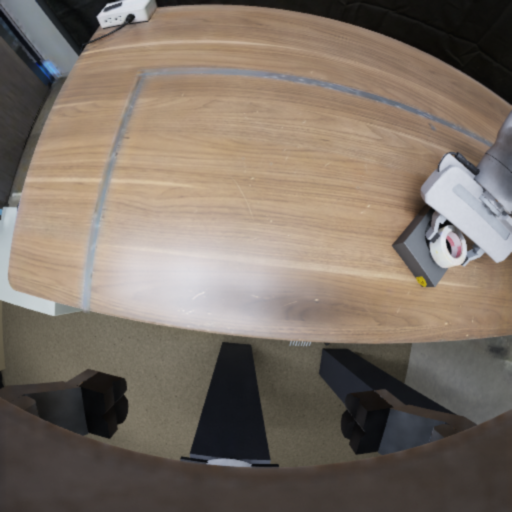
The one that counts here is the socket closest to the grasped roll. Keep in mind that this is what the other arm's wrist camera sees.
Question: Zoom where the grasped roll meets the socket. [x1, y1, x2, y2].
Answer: [380, 180, 510, 310]
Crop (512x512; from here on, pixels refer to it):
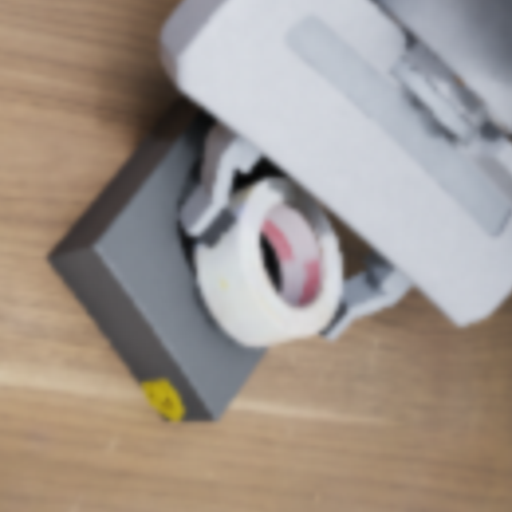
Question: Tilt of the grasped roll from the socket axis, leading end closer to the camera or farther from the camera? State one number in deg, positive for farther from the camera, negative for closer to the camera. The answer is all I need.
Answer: -3.2
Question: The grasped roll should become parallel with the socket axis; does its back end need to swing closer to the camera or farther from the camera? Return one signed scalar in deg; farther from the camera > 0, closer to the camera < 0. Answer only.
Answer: -3.2
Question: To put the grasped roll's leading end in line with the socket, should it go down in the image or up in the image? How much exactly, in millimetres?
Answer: 19.3 mm up
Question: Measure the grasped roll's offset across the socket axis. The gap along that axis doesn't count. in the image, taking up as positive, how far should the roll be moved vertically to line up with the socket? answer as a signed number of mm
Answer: +19.3 mm
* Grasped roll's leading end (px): (248, 272)
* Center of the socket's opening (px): (235, 228)
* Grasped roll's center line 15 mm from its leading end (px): (272, 264)
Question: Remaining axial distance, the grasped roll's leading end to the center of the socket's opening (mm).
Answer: Unclear at this size: roughly 0 to 33 mm. A closer look would settle it.
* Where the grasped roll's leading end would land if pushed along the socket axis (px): (242, 273)
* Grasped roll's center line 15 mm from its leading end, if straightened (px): (271, 268)
